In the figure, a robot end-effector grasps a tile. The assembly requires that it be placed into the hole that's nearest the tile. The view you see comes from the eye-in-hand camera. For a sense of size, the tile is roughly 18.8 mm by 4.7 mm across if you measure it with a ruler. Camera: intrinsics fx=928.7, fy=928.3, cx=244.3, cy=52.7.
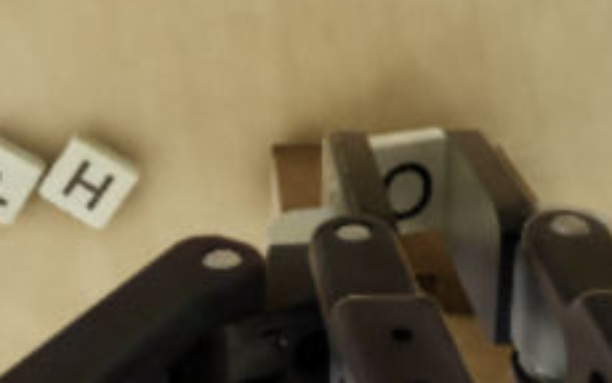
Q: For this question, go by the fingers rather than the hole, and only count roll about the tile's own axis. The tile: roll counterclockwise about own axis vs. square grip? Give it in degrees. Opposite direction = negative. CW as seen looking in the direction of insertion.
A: 17
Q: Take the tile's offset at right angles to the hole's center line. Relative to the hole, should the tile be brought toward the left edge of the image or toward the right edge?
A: It should be brought toward the left edge.
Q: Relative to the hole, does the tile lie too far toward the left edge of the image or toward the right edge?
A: It lies too far toward the right edge.
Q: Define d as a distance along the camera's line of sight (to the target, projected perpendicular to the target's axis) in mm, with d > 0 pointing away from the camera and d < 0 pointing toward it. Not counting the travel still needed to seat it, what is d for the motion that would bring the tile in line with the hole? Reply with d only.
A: -5
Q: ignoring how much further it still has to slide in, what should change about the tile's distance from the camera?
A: make it closer
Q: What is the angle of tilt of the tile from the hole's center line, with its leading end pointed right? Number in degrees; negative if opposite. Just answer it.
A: 1
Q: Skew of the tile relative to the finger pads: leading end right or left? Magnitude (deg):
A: 0°
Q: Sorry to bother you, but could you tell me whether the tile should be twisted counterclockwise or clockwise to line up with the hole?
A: Clockwise
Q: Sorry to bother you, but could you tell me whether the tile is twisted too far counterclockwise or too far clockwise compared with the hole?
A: Counterclockwise
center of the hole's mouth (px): (386, 283)
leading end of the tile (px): (396, 230)
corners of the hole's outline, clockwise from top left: (328, 274), (438, 273), (445, 292), (332, 293)
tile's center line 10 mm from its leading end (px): (398, 181)
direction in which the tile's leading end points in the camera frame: [0.01, 0.95, 0.30]
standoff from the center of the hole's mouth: 9 mm
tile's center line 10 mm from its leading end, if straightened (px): (399, 181)
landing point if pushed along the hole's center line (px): (394, 271)
